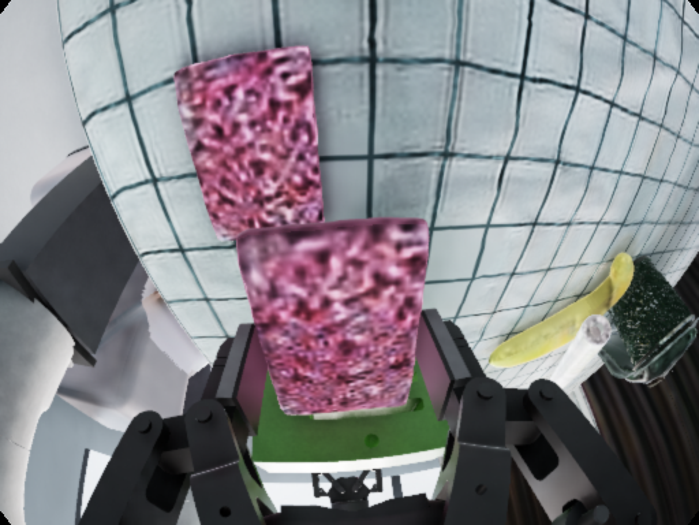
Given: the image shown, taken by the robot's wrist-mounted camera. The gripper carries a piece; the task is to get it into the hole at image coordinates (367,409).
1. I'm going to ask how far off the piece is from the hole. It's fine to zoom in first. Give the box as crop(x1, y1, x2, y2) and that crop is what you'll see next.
crop(180, 155, 550, 525)
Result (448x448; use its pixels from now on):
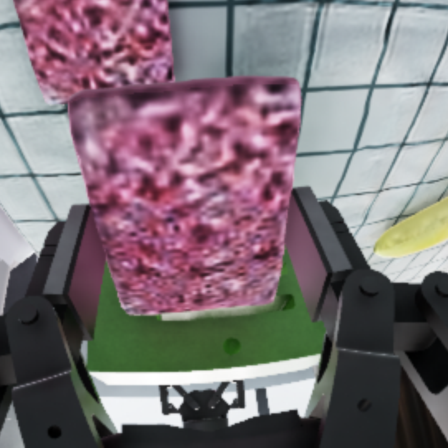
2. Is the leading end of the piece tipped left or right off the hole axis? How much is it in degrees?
Right, 7°
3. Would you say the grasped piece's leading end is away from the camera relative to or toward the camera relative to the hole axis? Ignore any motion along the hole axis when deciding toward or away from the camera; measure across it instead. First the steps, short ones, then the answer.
Leading end at (200, 308), hole at (227, 308)
Gap along the axis ≈ 16.5 mm
Pushed straight in, it lands at (199, 319)
Its miss has a component of 15.9 px toward the camera
Scale that way ≈ 2.05 px/mm
Offset = 15.9 / 2.05 = 7.8 mm
So: Toward
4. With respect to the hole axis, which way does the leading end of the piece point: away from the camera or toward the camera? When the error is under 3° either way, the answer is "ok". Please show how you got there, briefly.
Leading end at (200, 308)
50 mm back along its center line: (193, 218)
If it were straight, that would be at (205, 252)
The difference has a component of 34.8 px away from the camera
At about 2.89 px/mm, that's 34.8 / 2.89 = 12.0 mm
Its back end leans asin(12.0 / 50) = 14° that way, so its leading end points toward the camera
So: Toward
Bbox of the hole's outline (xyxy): [156, 294, 294, 320]
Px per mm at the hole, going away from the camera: 2.0
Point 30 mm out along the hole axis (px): (234, 284)
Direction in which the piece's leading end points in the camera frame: [0.03, 0.89, 0.46]
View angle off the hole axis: 19°
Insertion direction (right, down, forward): [-0.04, 0.73, 0.68]
